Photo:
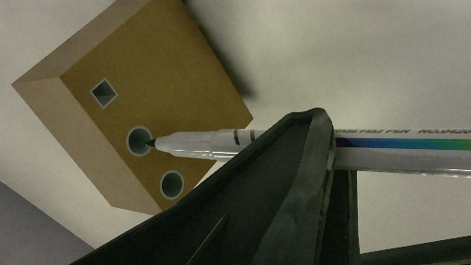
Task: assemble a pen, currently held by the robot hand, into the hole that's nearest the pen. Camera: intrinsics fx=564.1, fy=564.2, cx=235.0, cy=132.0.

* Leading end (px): [146, 143]
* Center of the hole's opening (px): [139, 141]
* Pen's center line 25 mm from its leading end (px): [196, 144]
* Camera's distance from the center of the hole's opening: 20.3 cm
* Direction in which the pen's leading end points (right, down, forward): [-0.74, -0.01, 0.67]
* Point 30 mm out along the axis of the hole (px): [191, 143]
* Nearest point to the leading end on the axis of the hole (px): [146, 141]
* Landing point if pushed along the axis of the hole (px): [140, 143]
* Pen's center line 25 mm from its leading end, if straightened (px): [190, 145]
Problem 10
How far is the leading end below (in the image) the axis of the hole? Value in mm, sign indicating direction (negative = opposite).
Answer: 0.6
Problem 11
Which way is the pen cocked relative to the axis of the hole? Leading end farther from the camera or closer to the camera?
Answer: Closer
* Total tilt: 6°
